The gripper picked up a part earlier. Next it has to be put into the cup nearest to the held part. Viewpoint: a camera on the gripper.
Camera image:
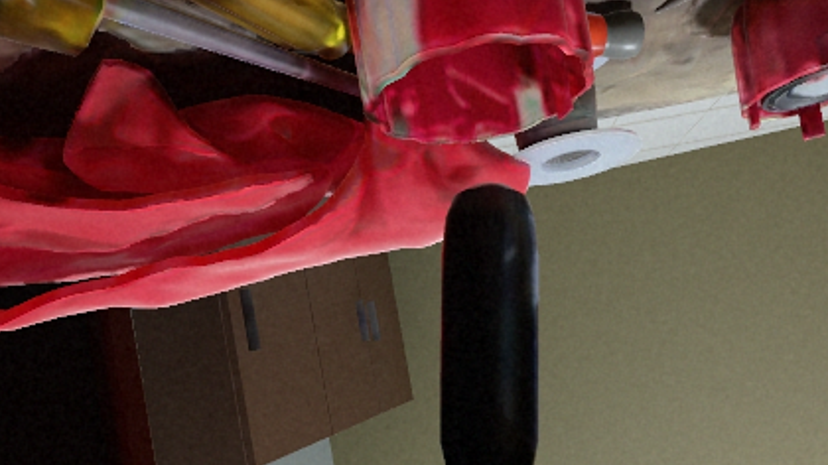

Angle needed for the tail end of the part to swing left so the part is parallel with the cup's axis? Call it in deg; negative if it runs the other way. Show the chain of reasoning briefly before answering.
Leading end at [490, 190]
50 mm back along its center line: [490, 423]
If it were straight, that would be at [532, 417]
The difference has a component of 40.8 px left
At about 4.74 px/mm, that's 40.8 / 4.74 = 8.6 mm
Its tail end leans asin(8.6 / 50) = 10° that way, so its leading end points right
Final answer: -10
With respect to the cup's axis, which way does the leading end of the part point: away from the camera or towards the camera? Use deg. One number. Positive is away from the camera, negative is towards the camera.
6
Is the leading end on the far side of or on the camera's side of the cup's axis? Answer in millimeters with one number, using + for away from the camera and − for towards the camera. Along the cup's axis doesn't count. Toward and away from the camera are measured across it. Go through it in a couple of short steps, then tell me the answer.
Leading end at [490, 190], cup at [482, 100]
Gap along the axis ≈ 20.0 mm
Pushed straight in, it lands at [473, 100]
Its miss has a component of 0.8 px towards the camera
Scale that way ≈ 1.96 px/mm
Offset = 0.8 / 1.96 = 0.4 mm
Final answer: -0.4
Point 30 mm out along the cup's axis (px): [507, 234]
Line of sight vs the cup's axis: 67°
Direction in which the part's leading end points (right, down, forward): [0.00, -0.99, 0.12]
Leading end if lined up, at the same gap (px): [498, 189]
